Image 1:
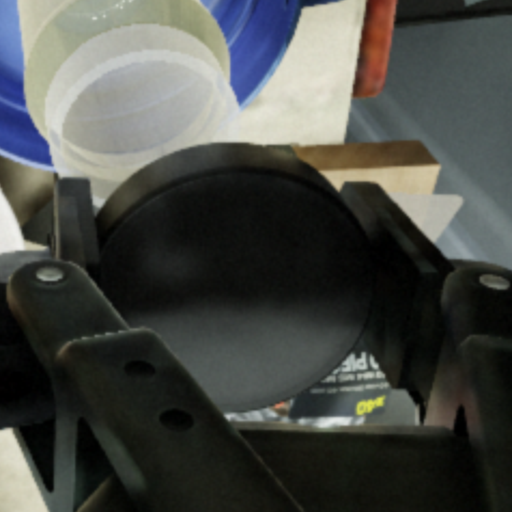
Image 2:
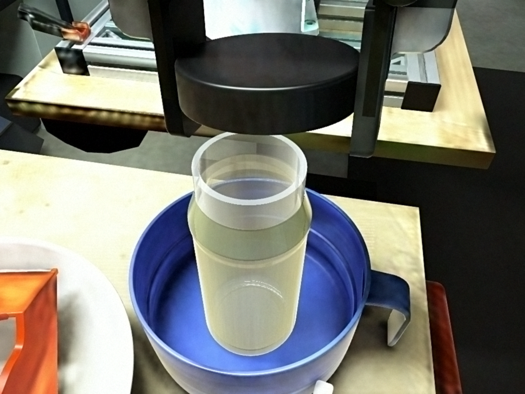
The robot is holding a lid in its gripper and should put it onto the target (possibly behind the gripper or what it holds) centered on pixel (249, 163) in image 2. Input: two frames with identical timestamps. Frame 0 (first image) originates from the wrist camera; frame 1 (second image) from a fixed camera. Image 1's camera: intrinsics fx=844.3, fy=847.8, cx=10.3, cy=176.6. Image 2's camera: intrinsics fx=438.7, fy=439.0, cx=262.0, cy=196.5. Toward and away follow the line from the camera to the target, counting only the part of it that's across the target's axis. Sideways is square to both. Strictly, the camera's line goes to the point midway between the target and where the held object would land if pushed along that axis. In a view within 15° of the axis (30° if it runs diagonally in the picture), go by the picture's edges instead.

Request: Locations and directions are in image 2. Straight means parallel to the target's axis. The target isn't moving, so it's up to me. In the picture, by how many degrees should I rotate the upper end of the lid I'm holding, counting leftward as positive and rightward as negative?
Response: -2°

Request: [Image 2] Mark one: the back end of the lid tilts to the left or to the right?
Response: left

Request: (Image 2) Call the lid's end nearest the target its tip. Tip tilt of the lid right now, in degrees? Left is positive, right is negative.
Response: -2°

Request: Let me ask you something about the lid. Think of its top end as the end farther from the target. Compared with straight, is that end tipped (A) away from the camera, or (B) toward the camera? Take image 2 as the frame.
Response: A

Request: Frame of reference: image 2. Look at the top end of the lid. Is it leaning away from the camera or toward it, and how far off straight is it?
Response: Away from the camera, 11 degrees

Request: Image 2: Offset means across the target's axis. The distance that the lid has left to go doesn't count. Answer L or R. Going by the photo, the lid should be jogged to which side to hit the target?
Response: L

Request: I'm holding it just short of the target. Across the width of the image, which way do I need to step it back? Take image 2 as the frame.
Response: To the left.

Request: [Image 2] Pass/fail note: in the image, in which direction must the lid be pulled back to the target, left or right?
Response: Left

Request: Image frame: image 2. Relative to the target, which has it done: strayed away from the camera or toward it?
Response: toward

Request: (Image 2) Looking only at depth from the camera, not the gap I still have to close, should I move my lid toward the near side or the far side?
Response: Toward the far side.

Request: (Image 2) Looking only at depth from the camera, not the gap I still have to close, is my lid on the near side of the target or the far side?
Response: It's on the near side.
